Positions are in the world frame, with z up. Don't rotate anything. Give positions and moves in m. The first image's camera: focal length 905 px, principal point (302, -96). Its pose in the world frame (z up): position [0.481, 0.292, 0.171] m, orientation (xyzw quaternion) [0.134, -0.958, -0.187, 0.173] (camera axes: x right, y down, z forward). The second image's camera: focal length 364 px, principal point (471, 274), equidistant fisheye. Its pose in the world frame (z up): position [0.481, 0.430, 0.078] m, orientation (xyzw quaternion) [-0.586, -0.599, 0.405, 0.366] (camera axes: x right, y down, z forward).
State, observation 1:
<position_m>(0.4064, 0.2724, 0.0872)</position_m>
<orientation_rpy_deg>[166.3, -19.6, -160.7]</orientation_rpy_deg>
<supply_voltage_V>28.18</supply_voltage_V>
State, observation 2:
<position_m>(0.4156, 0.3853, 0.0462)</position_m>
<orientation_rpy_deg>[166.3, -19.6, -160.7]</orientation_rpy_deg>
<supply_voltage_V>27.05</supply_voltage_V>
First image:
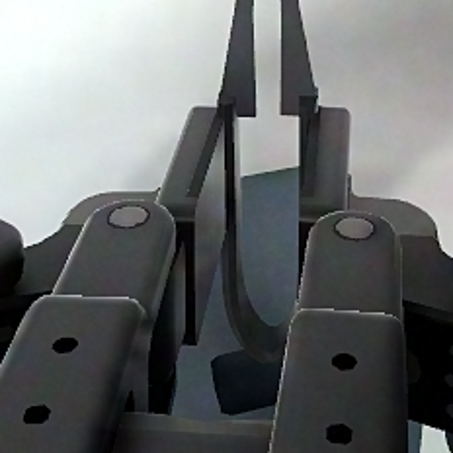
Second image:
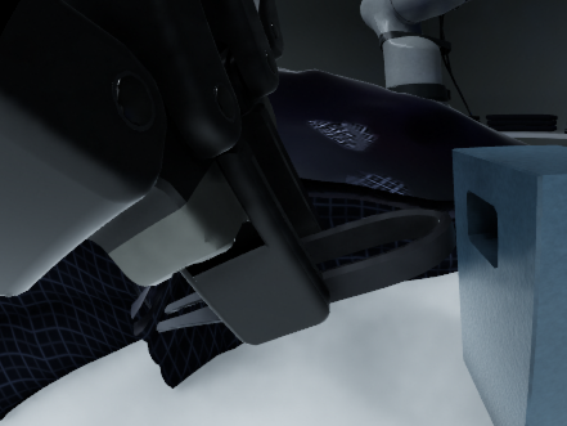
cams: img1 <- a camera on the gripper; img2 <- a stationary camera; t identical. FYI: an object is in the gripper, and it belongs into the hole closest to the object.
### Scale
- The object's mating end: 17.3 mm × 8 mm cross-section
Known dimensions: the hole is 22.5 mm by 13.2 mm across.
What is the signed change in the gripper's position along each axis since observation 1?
(0.0092, 0.1129, -0.0410)
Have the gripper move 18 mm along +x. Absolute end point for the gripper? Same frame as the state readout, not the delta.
(0.4336, 0.3853, 0.0462)
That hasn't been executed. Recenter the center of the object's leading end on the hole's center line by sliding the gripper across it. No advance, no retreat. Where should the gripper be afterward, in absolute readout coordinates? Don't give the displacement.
(0.4154, 0.3852, 0.0460)
